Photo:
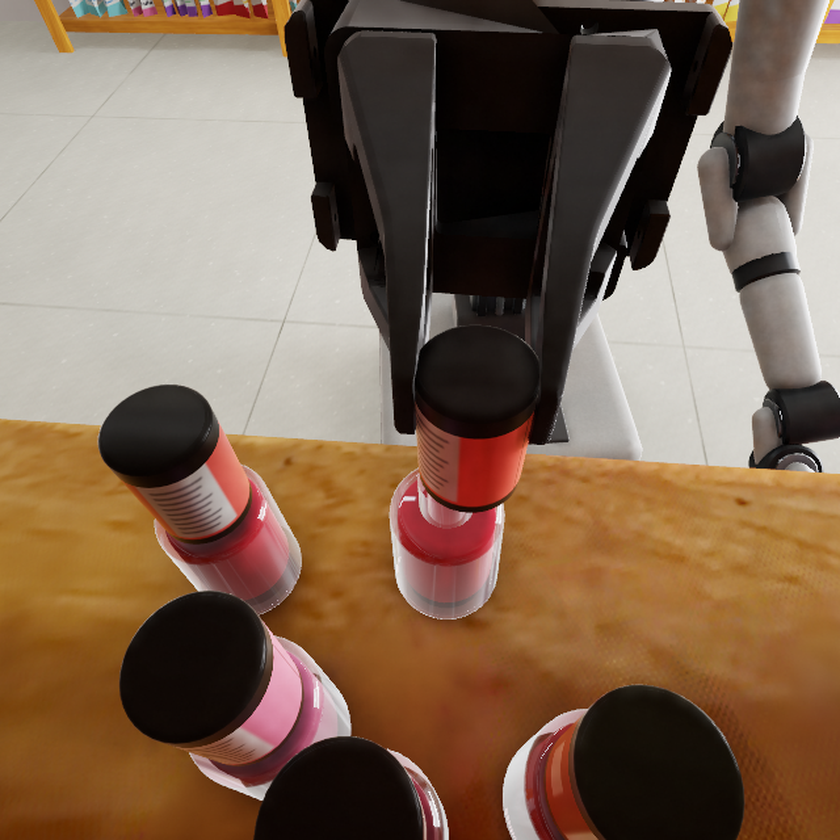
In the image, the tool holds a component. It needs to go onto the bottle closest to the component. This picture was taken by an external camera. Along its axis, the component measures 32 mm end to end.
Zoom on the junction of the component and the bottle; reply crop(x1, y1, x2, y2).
crop(350, 320, 600, 570)
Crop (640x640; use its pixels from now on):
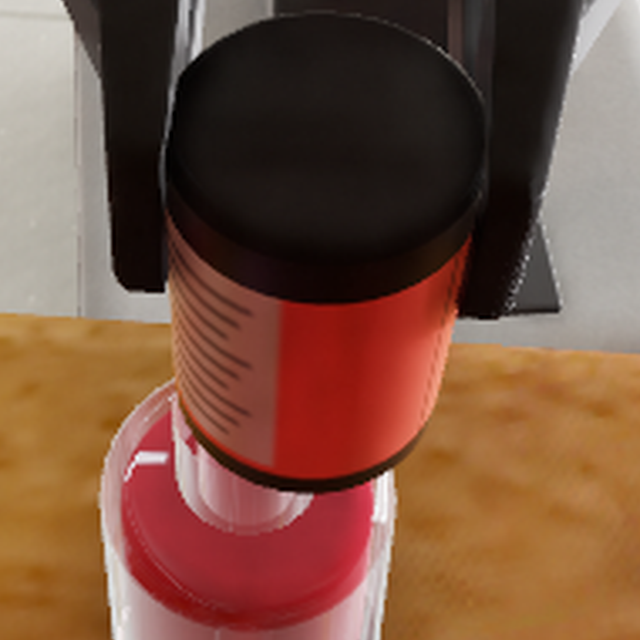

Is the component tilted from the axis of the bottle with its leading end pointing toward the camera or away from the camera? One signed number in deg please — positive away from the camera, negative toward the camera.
-1

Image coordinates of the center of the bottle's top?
(248, 406)

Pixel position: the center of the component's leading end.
(305, 377)

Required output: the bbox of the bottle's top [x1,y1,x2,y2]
[171, 342, 325, 475]

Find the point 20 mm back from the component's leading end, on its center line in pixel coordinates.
(317, 230)

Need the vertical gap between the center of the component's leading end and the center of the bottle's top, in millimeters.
5.1

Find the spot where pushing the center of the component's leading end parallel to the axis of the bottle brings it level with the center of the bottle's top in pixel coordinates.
(303, 408)

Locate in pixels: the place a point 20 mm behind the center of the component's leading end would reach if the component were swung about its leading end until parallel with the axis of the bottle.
(315, 232)
